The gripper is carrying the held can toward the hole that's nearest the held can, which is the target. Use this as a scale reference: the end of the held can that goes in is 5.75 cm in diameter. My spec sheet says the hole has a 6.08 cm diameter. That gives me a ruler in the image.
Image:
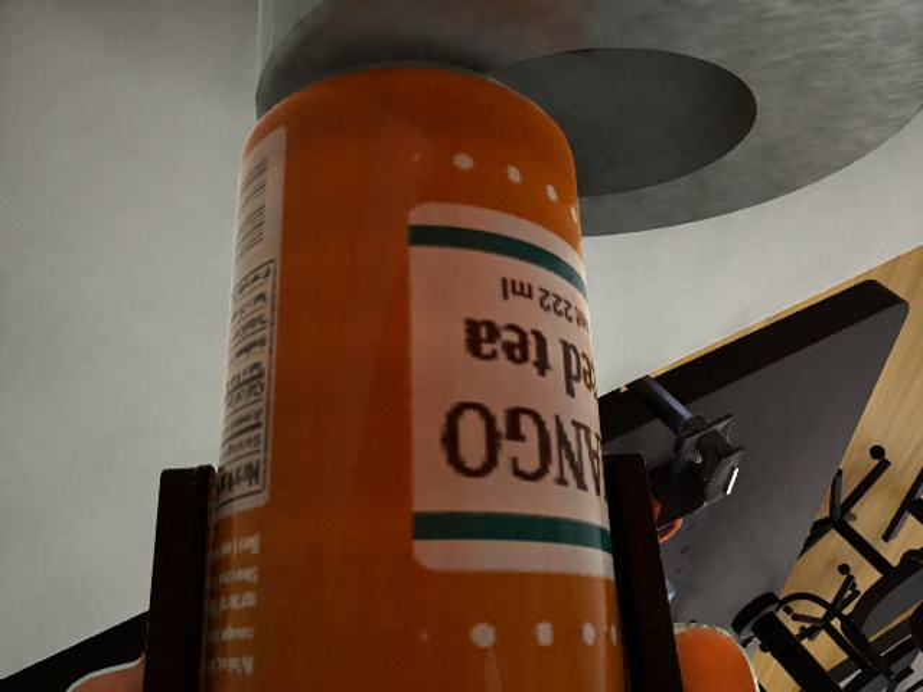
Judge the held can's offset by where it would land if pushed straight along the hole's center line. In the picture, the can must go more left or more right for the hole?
More right
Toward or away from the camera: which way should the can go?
Away from the camera
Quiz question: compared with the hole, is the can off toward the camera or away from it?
Toward it
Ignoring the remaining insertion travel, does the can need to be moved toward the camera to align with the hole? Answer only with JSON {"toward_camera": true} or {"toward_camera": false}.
{"toward_camera": false}
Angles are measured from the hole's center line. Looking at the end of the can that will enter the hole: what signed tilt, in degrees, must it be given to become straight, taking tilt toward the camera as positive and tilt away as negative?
10°
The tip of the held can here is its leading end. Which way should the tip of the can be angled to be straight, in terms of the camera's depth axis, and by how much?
Toward the camera, 10°
